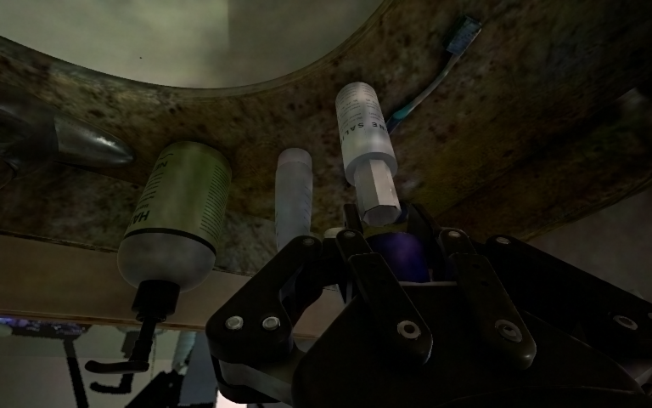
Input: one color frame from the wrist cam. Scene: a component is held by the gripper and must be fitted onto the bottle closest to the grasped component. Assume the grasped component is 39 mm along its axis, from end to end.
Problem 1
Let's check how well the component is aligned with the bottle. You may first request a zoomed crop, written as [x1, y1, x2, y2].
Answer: [300, 180, 420, 300]
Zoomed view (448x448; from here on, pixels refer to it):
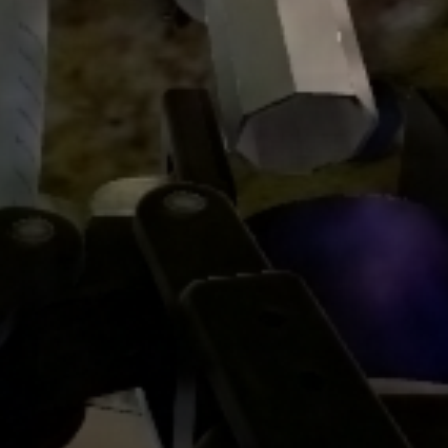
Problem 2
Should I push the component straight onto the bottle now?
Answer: No. Tilt the component's tail end 4 degrees right, pivoting on its leading end. Then push it straight on.
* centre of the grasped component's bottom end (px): [331, 253]
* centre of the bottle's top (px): [303, 135]
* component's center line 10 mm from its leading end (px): [340, 318]
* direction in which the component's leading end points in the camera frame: [0.01, -0.81, 0.59]
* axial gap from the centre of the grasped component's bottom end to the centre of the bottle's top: 20.8 mm
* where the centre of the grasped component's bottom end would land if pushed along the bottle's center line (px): [305, 135]
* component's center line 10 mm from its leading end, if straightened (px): [345, 317]
